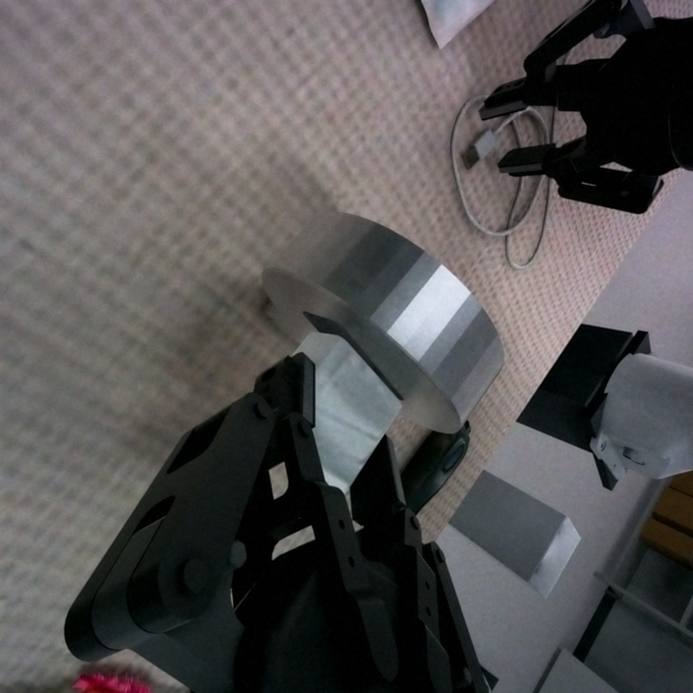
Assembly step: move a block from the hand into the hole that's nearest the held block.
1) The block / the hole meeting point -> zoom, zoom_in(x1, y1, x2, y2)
zoom_in(250, 230, 480, 460)
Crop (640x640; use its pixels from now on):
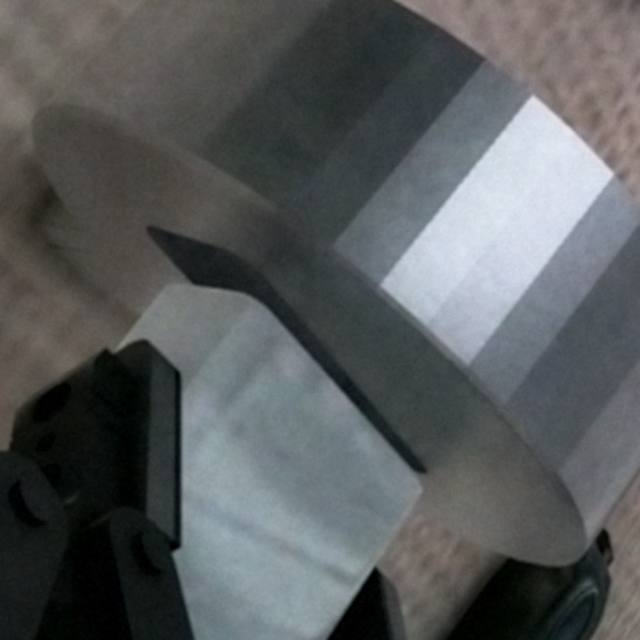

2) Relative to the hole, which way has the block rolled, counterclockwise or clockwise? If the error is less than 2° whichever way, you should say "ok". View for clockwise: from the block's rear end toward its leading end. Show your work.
Across its leading end, its midline runs from [205, 282] to [382, 475]
Matched to the hole, that would run from [211, 283] to [375, 473]
So it's rolled about 4° counterclockwise
Answer: counterclockwise

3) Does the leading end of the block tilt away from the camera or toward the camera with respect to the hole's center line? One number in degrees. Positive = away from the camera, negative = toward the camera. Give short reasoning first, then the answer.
If it were straight, the block would be seen about 78° from end-on
It's seen about 73° from end-on
Its rear end leans 78 - 73 = 5° toward the camera, so its leading end points away from the camera
Answer: 5

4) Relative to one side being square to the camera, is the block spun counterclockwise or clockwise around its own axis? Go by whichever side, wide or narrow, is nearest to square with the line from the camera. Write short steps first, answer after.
Across its leading end, its midline runs from [205, 282] to [382, 475]
Square to the camera, that would run from [174, 294] to [427, 478]
So it's rolled about 35° clockwise
Answer: clockwise

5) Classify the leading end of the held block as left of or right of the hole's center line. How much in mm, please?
right, 4.8 mm

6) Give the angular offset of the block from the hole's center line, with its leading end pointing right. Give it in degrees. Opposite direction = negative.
-3

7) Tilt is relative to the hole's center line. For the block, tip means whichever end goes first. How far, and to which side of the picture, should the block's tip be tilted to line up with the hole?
3° to the right

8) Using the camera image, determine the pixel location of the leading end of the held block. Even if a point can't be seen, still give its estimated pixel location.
[299, 385]

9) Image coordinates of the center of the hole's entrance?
[289, 353]

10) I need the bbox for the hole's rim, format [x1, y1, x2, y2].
[134, 220, 439, 483]

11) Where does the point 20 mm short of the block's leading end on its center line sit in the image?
[230, 482]

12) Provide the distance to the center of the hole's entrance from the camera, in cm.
18.8 cm

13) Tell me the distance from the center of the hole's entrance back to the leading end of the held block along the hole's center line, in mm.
2.5 mm

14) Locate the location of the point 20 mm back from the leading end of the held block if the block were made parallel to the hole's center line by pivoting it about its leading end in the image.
[224, 479]

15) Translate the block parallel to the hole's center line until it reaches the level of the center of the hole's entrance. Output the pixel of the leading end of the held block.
[309, 374]

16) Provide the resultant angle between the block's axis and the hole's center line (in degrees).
6°
